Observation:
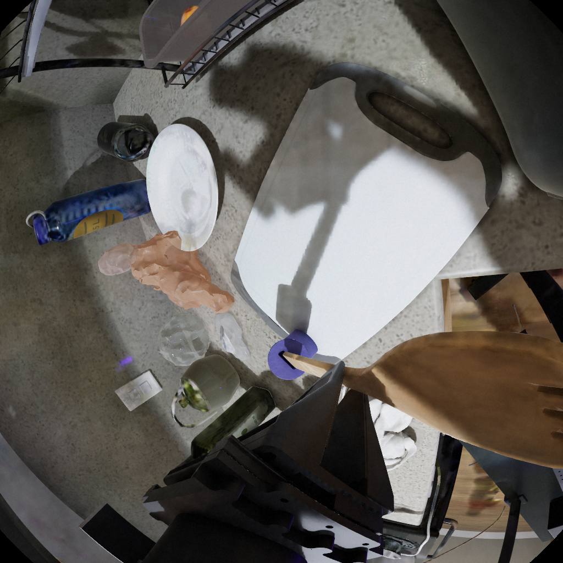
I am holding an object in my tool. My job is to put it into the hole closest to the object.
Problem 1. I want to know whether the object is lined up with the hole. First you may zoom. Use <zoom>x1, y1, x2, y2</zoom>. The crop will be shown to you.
<zoom>230, 320, 330, 420</zoom>
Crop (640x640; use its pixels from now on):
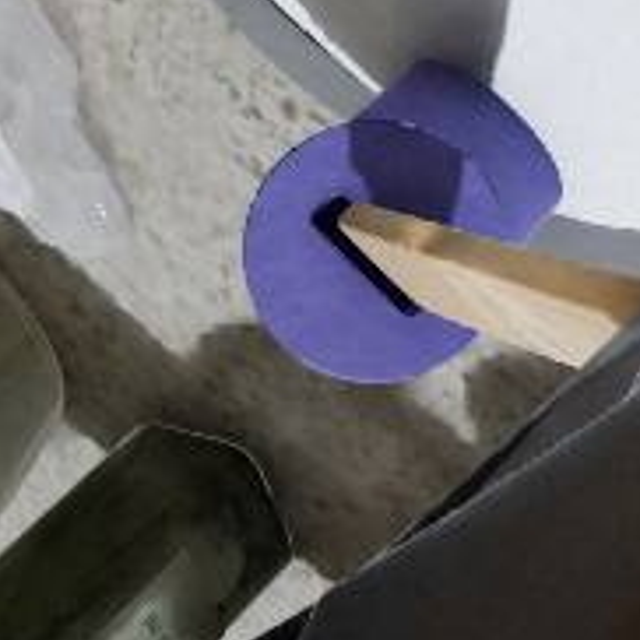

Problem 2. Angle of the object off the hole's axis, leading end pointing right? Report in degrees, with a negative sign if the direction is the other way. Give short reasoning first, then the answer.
Leading end at [387, 254]
50 mm back along its center line: [454, 278]
If it were straight, that would be at [399, 250]
The difference has a component of 55.6 px right
At about 6.44 px/mm, that's 55.6 / 6.44 = 8.6 mm
Its back end leans asin(8.6 / 50) = 10° that way, so its leading end points left
Answer: -10

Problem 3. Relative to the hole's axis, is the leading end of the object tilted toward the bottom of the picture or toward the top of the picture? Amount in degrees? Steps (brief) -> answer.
Leading end at [387, 254]
50 mm back along its center line: [454, 278]
If it were straight, that would be at [399, 250]
The difference has a component of 28.6 px toward the bottom of the picture
At about 6.36 px/mm, that's 28.6 / 6.36 = 4.5 mm
Its back end leans asin(4.5 / 50) = 5° that way, so its leading end points toward the top of the picture
Answer: Up, 5°

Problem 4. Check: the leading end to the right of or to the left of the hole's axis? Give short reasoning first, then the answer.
Leading end at [387, 254], hole at [376, 251]
Gap along the axis ≈ 4.5 mm
Pushed straight in, it lands at [386, 254]
Its miss has a component of 10.1 px right
Scale that way ≈ 5.34 px/mm
Offset = 10.1 / 5.34 = 1.9 mm
Answer: Right

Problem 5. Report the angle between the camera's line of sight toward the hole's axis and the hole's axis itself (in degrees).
2°

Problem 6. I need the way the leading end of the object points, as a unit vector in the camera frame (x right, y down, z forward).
[-0.18, 0.22, 0.96]
